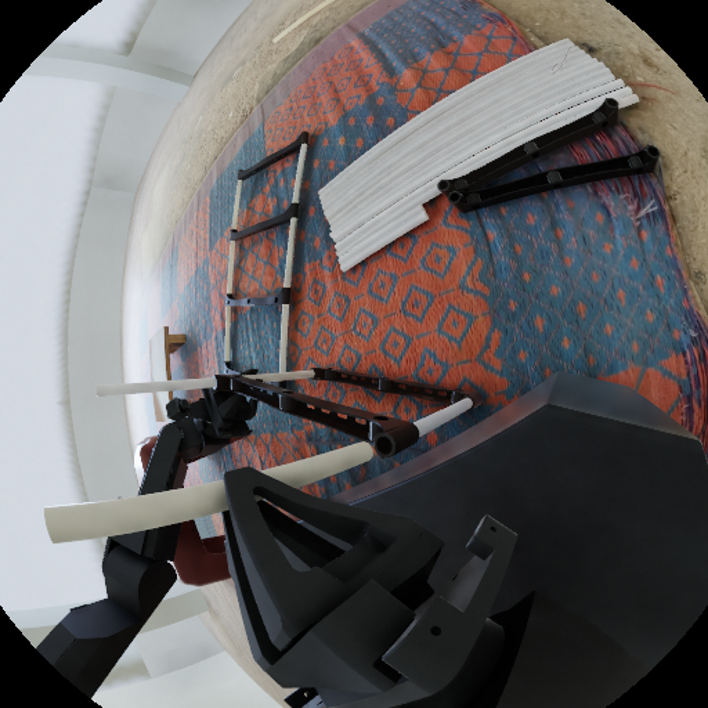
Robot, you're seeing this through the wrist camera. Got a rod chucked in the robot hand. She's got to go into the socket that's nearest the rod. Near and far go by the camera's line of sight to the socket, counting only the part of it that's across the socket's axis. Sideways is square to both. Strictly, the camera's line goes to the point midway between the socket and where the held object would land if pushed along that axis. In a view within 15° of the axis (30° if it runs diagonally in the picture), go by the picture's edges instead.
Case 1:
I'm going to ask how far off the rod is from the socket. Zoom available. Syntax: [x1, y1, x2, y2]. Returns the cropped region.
[290, 360, 430, 500]
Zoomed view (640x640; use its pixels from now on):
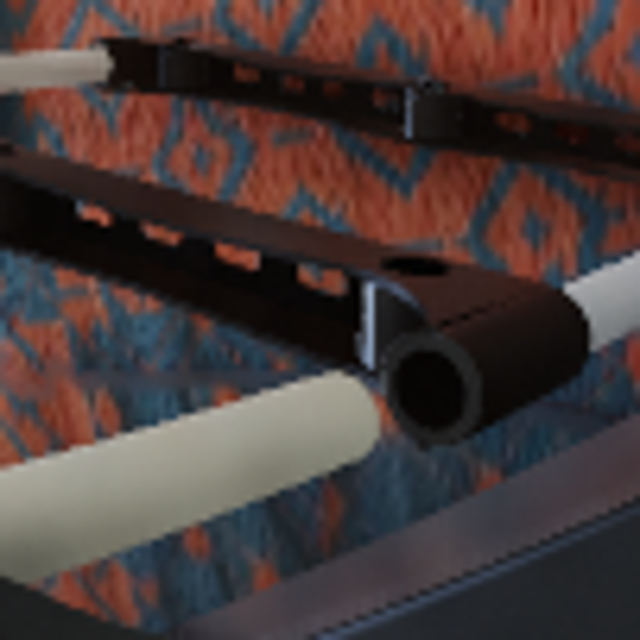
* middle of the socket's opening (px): (430, 389)
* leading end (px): (340, 416)
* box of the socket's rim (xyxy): [395, 347, 465, 429]
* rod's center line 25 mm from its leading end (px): (223, 458)
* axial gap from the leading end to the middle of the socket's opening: 22.0 mm
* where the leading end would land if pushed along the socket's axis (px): (429, 378)
